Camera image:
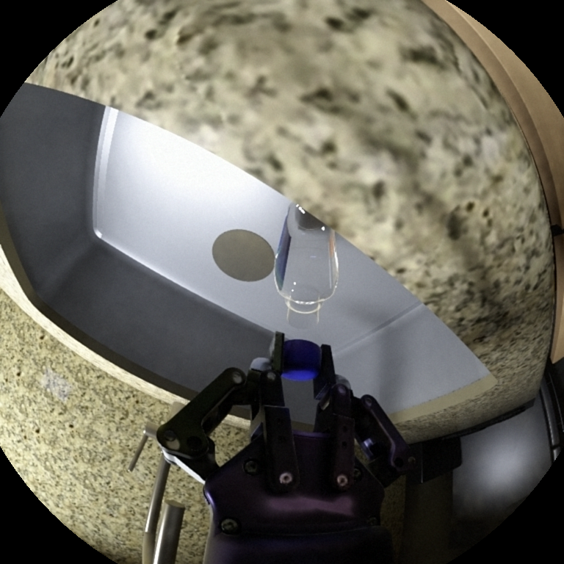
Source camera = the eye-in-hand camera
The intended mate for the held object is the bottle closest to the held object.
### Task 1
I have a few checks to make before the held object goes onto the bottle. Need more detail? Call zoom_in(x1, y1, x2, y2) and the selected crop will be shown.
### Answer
zoom_in(220, 260, 380, 420)
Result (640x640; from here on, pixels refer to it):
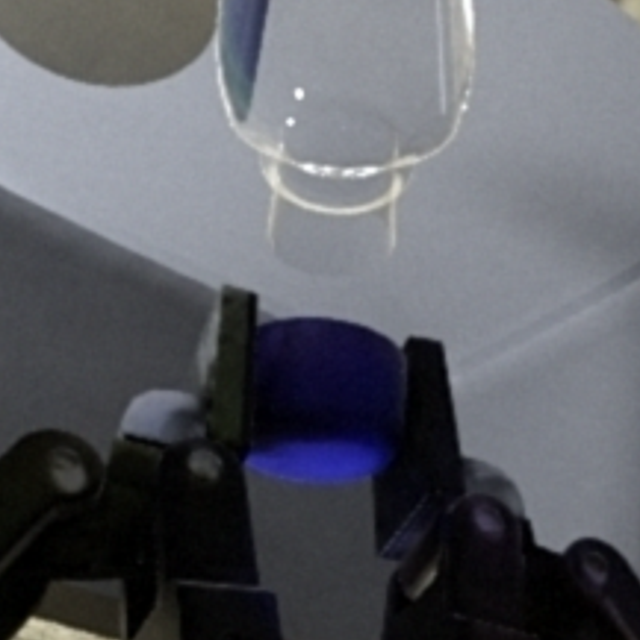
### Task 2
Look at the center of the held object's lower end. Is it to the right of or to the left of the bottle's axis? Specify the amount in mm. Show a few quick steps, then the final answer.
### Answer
Leading end at x=320, y=359, bottle at x=336, y=171
Gap along the axis ≈ 46.8 mm
Pushed straight on, it lands at x=337, y=164
Its miss has a component of 0.1 px right
Scale that way ≈ 4.72 px/mm
Offset = 0.1 / 4.72 = 0.0 mm
Answer: 0.0 mm
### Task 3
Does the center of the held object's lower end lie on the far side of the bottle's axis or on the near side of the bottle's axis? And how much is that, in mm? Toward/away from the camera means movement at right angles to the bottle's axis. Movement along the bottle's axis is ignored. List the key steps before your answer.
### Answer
Leading end at x=320, y=359, bottle at x=336, y=171
Gap along the axis ≈ 46.8 mm
Pushed straight on, it lands at x=337, y=164
Its miss has a component of 7.7 px to the near side
Scale that way ≈ 3.07 px/mm
Offset = 7.7 / 3.07 = 2.5 mm
Answer: Near side, 2.5 mm
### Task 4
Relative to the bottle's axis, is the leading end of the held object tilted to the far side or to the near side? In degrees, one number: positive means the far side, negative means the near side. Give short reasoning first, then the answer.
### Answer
If it were straight, the held object would be seen about 61° from end-on
It's seen about 62° from end-on
Its tail end leans 62 - 61 = 1° to the far side, so its leading end points to the near side
Answer: -1
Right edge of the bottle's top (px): x=407, y=177
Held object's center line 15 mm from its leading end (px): x=312, y=434
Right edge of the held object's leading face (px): x=405, y=366
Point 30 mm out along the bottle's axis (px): x=326, y=289
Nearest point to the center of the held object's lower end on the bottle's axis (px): x=319, y=365
